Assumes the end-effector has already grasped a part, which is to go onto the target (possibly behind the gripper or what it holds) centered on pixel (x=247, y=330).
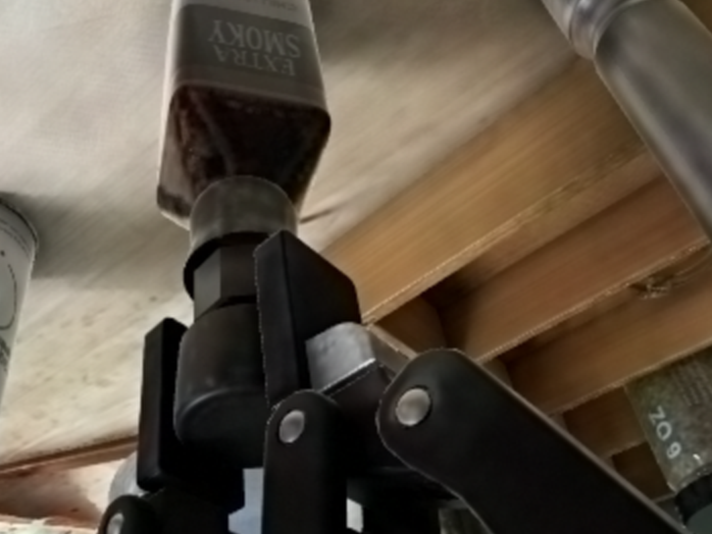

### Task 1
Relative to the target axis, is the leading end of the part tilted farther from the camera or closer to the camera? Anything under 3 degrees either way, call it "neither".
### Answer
neither
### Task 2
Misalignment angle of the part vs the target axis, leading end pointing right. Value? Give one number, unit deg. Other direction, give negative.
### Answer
1
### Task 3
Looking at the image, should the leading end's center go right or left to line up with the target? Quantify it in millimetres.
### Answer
0.1 mm left
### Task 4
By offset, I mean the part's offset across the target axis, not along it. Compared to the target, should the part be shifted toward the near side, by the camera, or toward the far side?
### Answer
Toward the far side, 2.5 mm.
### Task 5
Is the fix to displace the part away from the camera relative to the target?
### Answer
Yes
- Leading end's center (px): (249, 351)
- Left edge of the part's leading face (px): (179, 354)
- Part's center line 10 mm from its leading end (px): (250, 393)
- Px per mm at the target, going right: 5.0
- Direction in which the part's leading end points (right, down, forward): [-0.02, -0.78, 0.62]
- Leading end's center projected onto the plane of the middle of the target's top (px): (247, 322)
